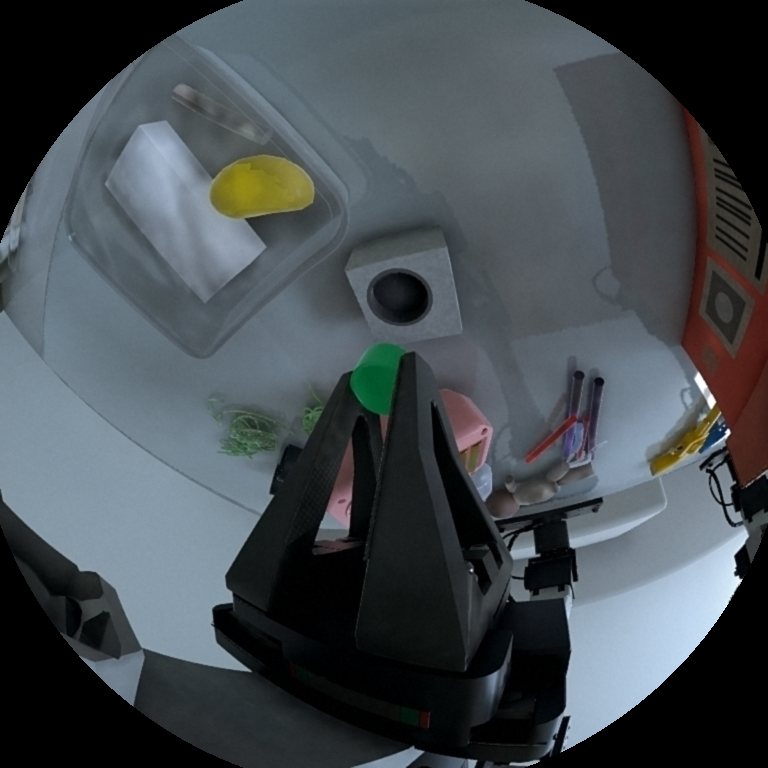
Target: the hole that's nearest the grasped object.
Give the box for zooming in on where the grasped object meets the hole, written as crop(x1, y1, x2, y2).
crop(290, 280, 470, 460)
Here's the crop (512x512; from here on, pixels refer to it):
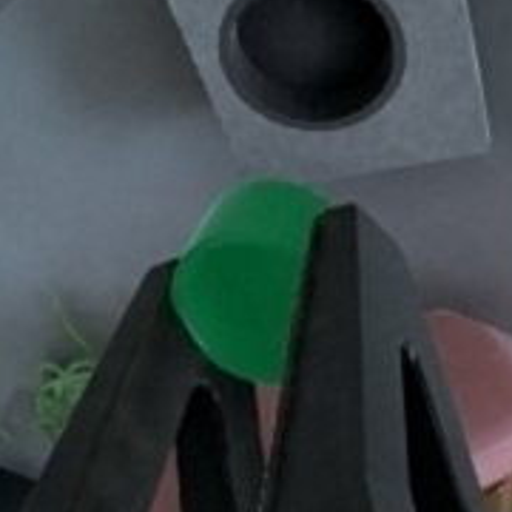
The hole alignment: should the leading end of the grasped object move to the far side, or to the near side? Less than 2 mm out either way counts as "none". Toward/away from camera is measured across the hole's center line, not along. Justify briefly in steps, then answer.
Leading end at (282,254), hole at (312,54)
Gap along the axis ≈ 27.8 mm
Pushed straight in, it lands at (294,120)
Its miss has a component of 67.1 px to the far side
Scale that way ≈ 5.67 px/mm
Offset = 67.1 / 5.67 = 11.8 mm
Answer: near side
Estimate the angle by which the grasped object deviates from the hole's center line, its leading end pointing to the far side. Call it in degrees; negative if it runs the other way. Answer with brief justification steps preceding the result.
If it were straight, the grasped object would be seen about 47° from end-on
It's seen about 38° from end-on
Its tail end leans 47 - 38 = 9° to the near side, so its leading end points to the far side
Answer: 9
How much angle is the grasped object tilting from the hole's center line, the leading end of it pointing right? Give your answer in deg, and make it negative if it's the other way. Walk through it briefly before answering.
Leading end at (282,254)
10 mm back along its center line: (261,304)
If it were straight, that would be at (277,317)
The difference has a component of 17.1 px left
At about 8.71 px/mm, that's 17.1 / 8.71 = 2.0 mm
Its tail end leans asin(2.0 / 10) = 12° that way, so its leading end points right
Answer: 12
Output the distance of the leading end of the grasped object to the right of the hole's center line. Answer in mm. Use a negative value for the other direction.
-1.9
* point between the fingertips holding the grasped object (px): (270,253)
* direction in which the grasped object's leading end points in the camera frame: [0.26, -0.61, 0.75]
